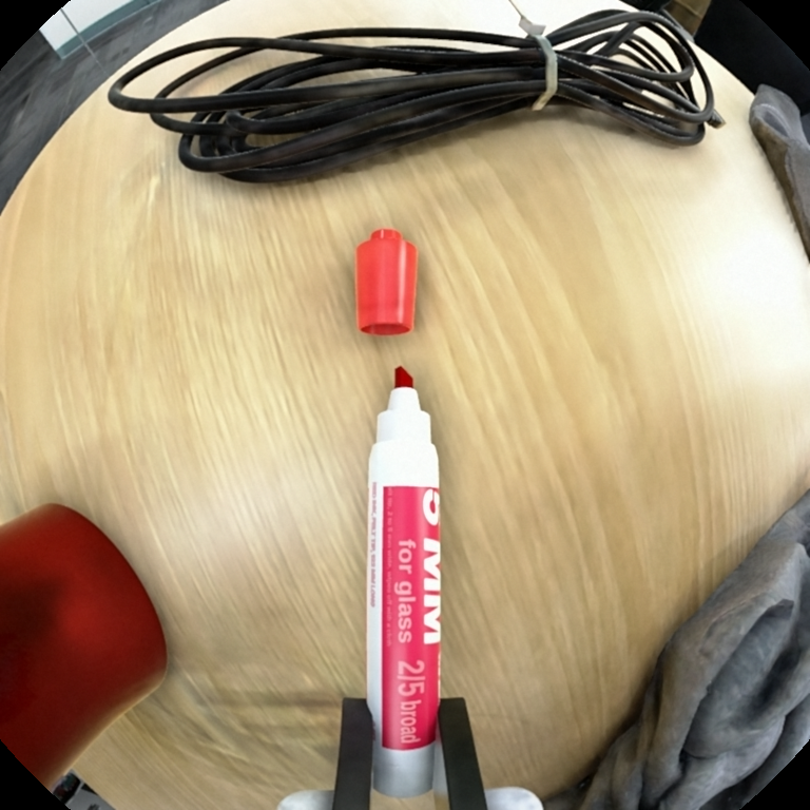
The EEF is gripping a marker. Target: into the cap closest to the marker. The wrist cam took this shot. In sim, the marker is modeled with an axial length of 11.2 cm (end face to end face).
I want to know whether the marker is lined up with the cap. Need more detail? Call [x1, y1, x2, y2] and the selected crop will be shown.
[280, 270, 500, 490]
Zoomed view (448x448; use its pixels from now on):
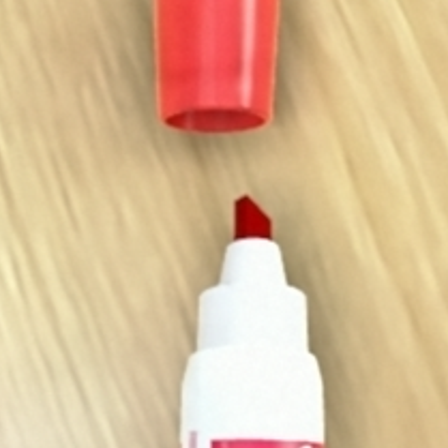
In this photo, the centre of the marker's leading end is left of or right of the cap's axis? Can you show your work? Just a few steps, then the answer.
Leading end at [248, 199], cap at [214, 120]
Gap along the axis ≈ 11.0 mm
Pushed straight in, it lands at [248, 115]
Its miss has a component of 33.5 px right
Scale that way ≈ 7.63 px/mm
Offset = 33.5 / 7.63 = 4.4 mm
Answer: right
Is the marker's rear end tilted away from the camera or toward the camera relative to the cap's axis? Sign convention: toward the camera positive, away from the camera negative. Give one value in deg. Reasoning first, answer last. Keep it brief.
If it were straight, the marker would be seen about 82° from end-on
It's seen about 66° from end-on
Its rear end leans 82 - 66 = 16° toward the camera, so its leading end points away from the camera
Answer: 16
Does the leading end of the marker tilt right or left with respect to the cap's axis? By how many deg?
right, 1°
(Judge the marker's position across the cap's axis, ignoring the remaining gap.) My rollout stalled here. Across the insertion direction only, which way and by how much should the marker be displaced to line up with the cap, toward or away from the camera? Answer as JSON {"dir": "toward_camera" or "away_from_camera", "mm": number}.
{"dir": "away_from_camera", "mm": 2.9}
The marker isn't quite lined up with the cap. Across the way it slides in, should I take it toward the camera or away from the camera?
away
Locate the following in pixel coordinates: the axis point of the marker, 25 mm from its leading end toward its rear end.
[246, 395]
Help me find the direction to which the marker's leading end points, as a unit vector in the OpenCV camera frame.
[0.00, -0.95, 0.32]
